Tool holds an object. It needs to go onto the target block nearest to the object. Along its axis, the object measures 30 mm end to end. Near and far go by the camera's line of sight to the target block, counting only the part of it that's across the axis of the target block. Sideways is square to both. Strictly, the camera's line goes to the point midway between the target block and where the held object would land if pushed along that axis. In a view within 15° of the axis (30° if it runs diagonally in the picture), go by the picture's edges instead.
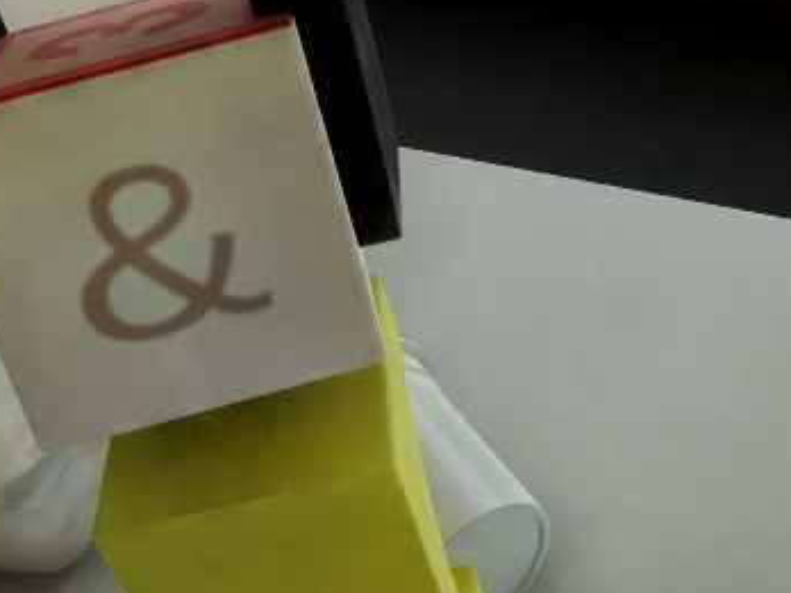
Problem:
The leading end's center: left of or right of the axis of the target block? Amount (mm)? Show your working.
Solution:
Leading end at (220, 331), target block at (247, 392)
Gap along the axis ≈ 8.0 mm
Pushed straight on, it lands at (246, 390)
Its miss has a component of 0.2 px left
Scale that way ≈ 10.26 px/mm
Offset = 0.2 / 10.26 = 0.0 mm
Final answer: 0.0 mm

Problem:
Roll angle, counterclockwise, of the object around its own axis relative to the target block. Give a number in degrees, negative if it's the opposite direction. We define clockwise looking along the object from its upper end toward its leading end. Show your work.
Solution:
Across its leading end, its midline runs from (66, 372) to (372, 289)
Matched to the target block, that would run from (70, 364) to (373, 296)
So it's rolled about 6° counterclockwise
Final answer: +6

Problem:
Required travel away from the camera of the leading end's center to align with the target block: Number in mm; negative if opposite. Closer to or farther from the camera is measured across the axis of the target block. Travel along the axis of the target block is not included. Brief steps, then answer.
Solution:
Leading end at (220, 331), target block at (247, 392)
Gap along the axis ≈ 8.0 mm
Pushed straight on, it lands at (246, 390)
Its miss has a component of 2.3 px away from the camera
Scale that way ≈ 6.45 px/mm
Offset = 2.3 / 6.45 = 0.4 mm
Final answer: -0.4

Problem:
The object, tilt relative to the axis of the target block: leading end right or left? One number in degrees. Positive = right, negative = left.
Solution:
-4

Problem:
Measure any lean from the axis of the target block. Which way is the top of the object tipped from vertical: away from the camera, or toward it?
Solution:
away

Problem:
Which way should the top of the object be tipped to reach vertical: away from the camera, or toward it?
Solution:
toward

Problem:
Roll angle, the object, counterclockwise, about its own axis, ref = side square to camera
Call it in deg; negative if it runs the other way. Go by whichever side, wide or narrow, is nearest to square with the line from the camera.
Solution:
-10

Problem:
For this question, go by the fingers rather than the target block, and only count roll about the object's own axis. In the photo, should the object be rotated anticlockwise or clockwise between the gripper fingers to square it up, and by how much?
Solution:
It should be rotated 8° clockwise between the fingers.

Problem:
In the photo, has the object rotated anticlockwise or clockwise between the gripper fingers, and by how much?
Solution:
It has rotated 8° anticlockwise between the fingers.

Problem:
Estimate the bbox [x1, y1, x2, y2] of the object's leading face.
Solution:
[40, 231, 389, 459]

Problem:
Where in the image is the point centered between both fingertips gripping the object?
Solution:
(197, 232)

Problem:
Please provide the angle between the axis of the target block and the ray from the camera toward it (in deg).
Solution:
50°
